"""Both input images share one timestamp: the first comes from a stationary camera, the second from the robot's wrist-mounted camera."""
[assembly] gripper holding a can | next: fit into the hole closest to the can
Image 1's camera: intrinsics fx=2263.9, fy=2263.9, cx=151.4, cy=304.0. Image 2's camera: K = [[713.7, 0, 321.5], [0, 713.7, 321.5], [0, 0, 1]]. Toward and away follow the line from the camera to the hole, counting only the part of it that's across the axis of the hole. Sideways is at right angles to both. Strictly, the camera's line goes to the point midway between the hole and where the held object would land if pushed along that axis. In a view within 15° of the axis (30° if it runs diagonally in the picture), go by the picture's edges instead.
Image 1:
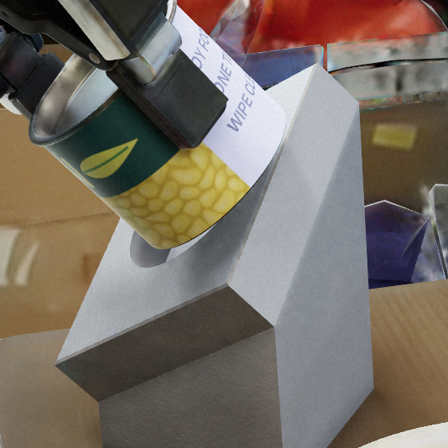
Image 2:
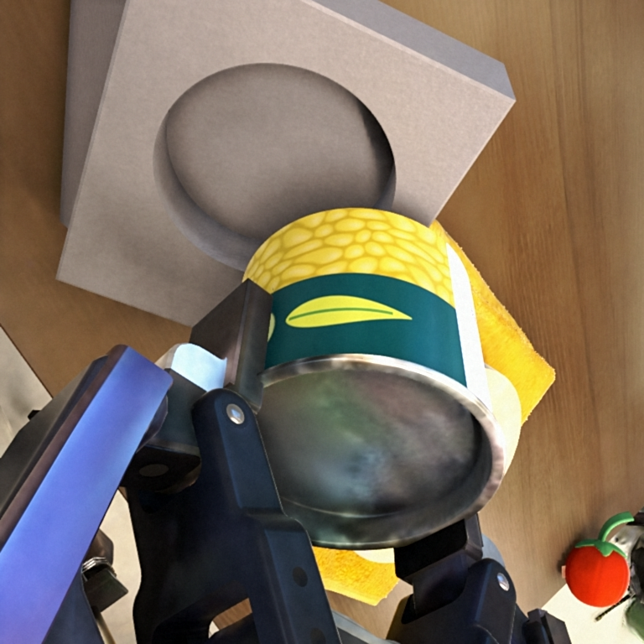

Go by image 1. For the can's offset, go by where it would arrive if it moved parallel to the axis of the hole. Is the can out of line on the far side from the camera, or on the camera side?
On the camera side, 36.3 mm.
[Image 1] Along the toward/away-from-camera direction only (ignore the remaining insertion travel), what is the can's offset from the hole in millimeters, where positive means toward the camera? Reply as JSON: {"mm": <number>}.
{"mm": 36.3}
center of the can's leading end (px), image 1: [216, 177]
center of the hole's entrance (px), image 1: [194, 196]
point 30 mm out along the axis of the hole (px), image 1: [135, 141]
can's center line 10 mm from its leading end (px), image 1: [196, 157]
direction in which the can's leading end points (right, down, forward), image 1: [0.69, 0.63, 0.37]
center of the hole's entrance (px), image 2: [274, 182]
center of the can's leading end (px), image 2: [354, 304]
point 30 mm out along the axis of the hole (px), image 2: [260, 250]
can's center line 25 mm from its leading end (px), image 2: [353, 368]
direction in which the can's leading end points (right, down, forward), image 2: [0.05, -0.66, 0.75]
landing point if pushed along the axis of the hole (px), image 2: [355, 275]
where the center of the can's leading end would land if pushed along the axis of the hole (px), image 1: [243, 201]
